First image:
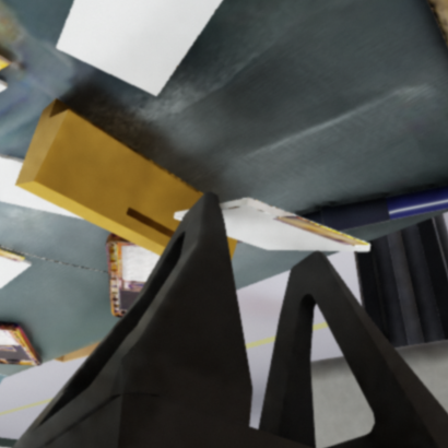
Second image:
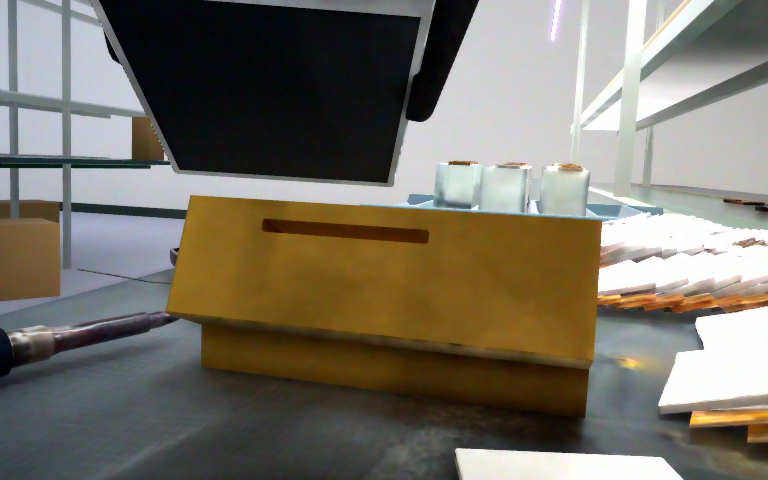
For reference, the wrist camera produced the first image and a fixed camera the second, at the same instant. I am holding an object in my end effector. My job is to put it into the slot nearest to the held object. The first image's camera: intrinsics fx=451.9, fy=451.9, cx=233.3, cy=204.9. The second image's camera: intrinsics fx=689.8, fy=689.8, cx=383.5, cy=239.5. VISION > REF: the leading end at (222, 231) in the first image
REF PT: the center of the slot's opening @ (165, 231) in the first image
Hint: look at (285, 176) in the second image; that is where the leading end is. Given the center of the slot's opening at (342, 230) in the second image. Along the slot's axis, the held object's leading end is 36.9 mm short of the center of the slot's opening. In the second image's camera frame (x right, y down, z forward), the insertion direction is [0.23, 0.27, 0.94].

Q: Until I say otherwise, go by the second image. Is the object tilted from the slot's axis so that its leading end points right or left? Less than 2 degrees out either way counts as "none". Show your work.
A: Leading end at (285, 176)
30 mm back along its center line: (272, 91)
If it were straight, that would be at (212, 105)
The difference has a component of 55.2 px right
At about 6.23 px/mm, that's 55.2 / 6.23 = 8.9 mm
Its tail end leans asin(8.9 / 30) = 17° that way, so its leading end points left
Final answer: left
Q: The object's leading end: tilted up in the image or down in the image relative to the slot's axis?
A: down
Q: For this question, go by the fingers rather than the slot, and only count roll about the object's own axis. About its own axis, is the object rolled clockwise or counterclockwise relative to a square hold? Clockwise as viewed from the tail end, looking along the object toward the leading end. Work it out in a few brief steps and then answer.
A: Across its leading end, its midline runs from (176, 169) to (393, 182)
Square in the fingers, that would run from (179, 156) to (392, 196)
So it's rolled about 8° counterclockwise
Final answer: counterclockwise
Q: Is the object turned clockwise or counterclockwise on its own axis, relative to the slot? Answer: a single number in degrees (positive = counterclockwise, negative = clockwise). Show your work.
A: Across its leading end, its midline runs from (176, 169) to (393, 182)
Matched to the slot, that would run from (178, 158) to (392, 193)
So it's rolled about 6° counterclockwise
Final answer: 6
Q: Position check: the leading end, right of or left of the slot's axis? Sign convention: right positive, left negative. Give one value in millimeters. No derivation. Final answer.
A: -0.2
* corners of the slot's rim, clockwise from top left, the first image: (128, 206), (200, 246), (198, 252), (125, 214)
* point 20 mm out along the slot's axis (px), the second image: (315, 204)
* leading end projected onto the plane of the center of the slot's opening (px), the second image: (341, 230)
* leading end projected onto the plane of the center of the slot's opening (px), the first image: (166, 231)
